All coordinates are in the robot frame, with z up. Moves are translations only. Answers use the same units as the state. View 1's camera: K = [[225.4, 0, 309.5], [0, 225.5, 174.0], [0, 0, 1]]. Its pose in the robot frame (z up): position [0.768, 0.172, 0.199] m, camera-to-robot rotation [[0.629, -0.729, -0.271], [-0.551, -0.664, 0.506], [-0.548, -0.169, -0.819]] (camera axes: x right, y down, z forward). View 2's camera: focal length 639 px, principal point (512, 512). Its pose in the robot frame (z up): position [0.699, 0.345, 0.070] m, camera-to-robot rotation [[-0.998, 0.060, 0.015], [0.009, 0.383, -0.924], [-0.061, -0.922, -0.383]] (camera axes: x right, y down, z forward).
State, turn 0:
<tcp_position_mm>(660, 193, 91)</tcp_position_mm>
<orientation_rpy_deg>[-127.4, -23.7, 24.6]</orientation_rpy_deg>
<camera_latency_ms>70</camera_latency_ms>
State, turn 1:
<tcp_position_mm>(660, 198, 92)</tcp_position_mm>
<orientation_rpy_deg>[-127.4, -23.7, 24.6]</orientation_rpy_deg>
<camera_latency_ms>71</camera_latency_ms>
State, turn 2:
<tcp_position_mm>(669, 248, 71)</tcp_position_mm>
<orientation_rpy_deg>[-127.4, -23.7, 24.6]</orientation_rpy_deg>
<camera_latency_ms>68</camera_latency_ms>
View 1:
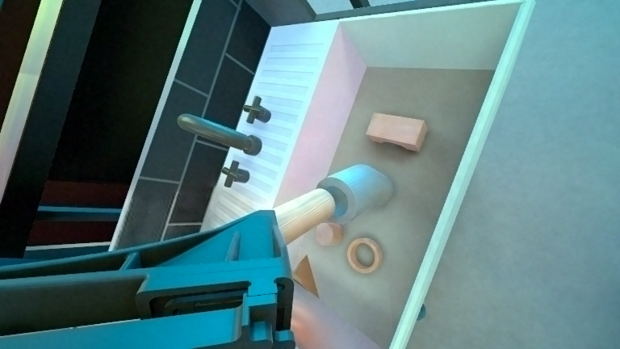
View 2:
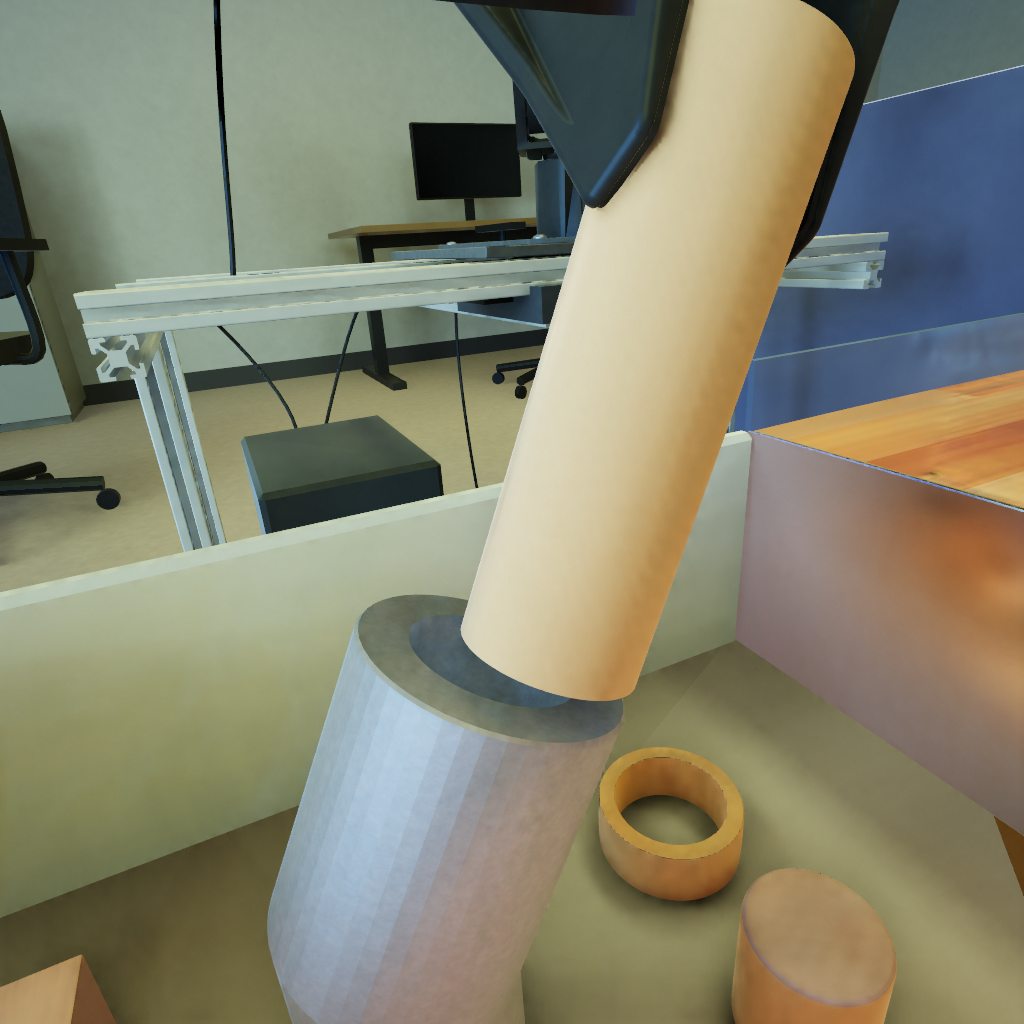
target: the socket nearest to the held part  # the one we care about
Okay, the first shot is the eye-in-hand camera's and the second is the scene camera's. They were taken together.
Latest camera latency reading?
68 ms
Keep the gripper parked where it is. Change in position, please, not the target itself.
(0, 0, 0)
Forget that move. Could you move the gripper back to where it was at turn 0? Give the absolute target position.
(660, 193, 91)
